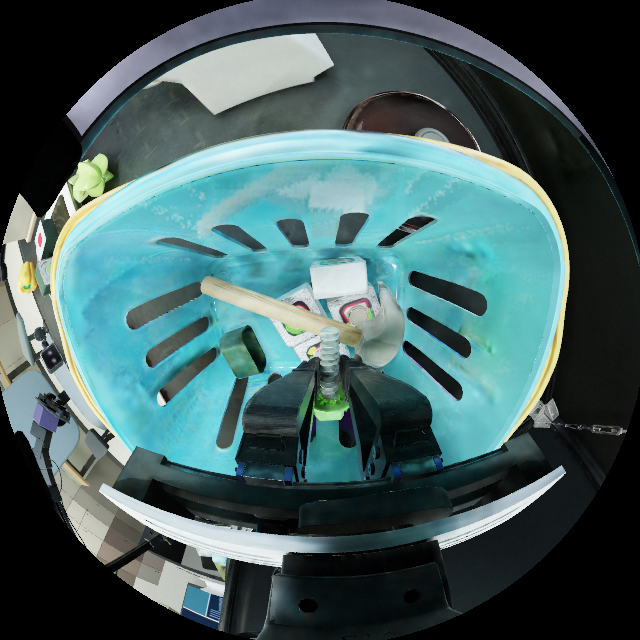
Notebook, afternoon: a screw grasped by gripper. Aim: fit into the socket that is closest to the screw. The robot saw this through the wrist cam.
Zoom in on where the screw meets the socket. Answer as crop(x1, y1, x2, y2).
crop(210, 300, 490, 580)
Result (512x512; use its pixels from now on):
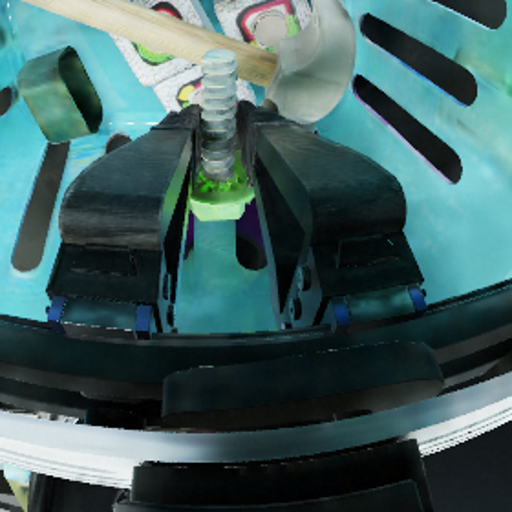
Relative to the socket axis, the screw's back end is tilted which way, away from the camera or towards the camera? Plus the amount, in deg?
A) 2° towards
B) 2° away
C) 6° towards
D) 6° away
B
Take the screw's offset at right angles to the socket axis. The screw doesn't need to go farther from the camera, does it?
Yes, it does.
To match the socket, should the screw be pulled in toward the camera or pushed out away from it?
Pushed out
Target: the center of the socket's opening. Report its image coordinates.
[224, 260]
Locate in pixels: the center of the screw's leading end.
[217, 199]
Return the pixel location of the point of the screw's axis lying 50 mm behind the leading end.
[219, 79]
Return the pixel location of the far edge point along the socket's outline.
[224, 234]
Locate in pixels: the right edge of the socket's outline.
[260, 260]
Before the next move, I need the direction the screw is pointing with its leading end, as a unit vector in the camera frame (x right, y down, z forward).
[0.01, 0.95, 0.32]
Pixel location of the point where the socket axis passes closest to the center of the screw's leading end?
[226, 175]
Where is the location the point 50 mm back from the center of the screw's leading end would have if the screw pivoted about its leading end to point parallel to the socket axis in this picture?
[218, 82]
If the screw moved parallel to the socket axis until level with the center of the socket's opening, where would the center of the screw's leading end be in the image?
[216, 283]
